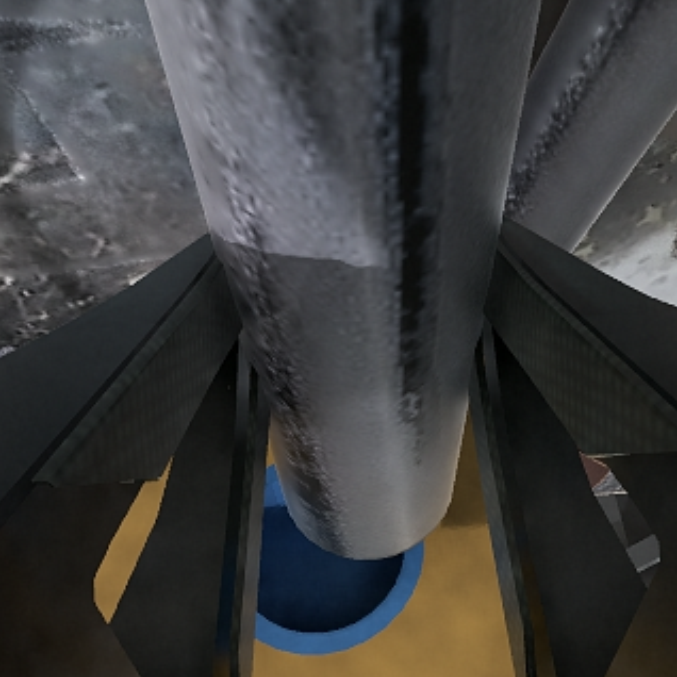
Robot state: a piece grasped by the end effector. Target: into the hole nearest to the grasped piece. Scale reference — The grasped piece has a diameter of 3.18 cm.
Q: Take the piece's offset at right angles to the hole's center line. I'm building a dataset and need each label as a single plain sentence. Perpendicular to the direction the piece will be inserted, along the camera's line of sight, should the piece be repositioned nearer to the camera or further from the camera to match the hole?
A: It should be repositioned nearer to the camera.
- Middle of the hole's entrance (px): [319, 544]
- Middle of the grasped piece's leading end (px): [368, 477]
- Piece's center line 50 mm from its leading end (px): [361, 309]
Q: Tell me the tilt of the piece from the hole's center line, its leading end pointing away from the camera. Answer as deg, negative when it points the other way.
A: 0
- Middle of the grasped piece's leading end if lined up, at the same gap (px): [312, 517]
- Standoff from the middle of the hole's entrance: 1.40 cm
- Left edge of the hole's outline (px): [232, 560]
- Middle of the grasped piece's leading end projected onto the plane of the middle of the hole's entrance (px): [370, 507]
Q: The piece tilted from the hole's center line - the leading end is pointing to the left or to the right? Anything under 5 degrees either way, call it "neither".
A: neither
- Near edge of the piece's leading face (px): [383, 559]
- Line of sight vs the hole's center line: 21 degrees
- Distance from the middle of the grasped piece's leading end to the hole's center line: 1.27 cm
